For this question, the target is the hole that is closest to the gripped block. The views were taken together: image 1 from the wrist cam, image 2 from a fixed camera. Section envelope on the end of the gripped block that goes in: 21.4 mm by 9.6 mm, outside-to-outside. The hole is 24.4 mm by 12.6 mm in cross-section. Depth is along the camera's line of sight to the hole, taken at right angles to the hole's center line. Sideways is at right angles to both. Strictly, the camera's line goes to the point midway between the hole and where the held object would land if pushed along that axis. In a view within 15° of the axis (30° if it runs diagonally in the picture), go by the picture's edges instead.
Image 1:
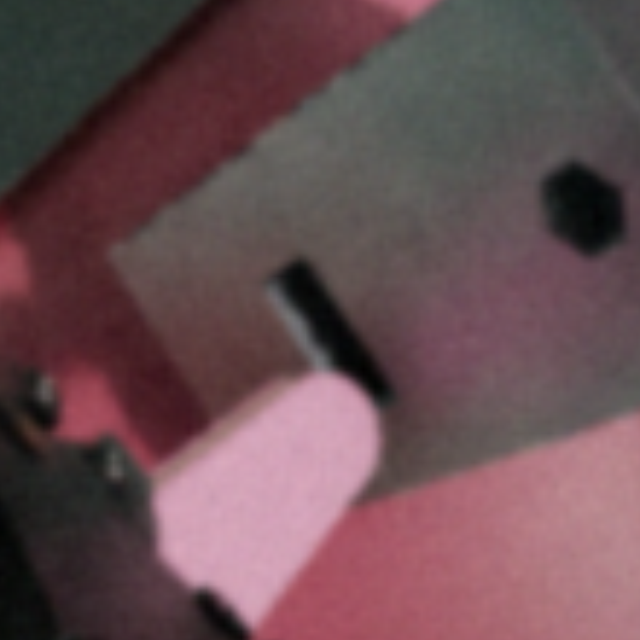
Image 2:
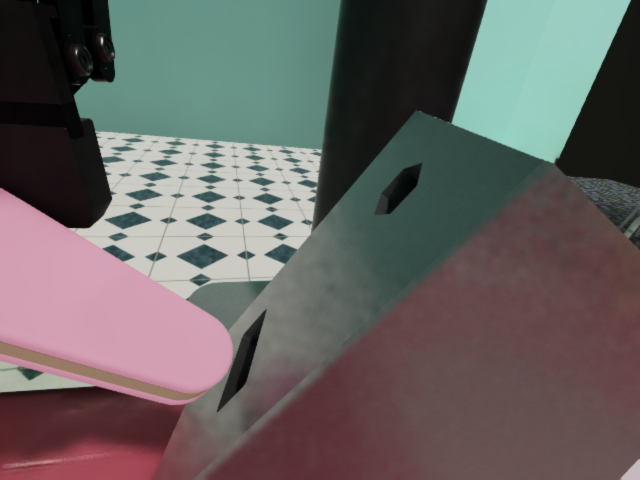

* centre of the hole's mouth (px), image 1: (328, 341)
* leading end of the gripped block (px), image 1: (347, 401)
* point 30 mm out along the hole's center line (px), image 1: (178, 449)
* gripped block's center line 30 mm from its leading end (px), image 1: (213, 533)
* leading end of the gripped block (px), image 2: (222, 371)
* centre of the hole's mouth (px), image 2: (244, 355)
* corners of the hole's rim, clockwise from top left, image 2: (267, 307), (245, 383), (215, 414), (243, 334)
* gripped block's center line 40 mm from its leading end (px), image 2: (19, 279)
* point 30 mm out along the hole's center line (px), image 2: (128, 291)
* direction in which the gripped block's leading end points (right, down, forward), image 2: [0.77, 0.54, 0.34]
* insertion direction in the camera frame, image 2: [0.79, 0.56, 0.25]
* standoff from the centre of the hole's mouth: 4 mm
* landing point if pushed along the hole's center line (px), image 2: (238, 380)
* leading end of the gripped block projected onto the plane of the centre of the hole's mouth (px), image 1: (366, 387)
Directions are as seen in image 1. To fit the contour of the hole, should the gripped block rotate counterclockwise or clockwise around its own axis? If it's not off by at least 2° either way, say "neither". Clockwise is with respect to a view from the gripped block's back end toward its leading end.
counterclockwise
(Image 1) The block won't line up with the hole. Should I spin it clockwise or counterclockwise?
Spin it 9° counterclockwise.
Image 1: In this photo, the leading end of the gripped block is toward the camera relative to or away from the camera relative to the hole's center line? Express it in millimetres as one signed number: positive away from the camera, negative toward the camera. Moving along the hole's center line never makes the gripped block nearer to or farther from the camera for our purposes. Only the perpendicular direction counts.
0
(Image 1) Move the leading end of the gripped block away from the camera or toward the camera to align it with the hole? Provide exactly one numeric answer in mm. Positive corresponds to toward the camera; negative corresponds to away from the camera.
0
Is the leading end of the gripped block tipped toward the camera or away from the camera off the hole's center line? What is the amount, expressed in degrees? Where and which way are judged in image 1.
away, 1°
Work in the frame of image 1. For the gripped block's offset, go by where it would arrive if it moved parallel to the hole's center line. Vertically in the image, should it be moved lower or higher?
Higher
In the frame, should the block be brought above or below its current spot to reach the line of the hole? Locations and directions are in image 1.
Above
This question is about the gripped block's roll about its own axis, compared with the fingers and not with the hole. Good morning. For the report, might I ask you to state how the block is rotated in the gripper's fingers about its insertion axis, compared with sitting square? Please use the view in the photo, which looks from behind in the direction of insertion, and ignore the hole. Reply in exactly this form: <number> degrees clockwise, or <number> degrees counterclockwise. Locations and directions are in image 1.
10 degrees clockwise
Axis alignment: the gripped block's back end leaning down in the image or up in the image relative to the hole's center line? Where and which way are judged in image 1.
down
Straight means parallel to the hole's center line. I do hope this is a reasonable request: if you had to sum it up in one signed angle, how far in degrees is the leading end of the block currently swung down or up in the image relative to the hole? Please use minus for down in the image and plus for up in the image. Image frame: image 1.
+5°
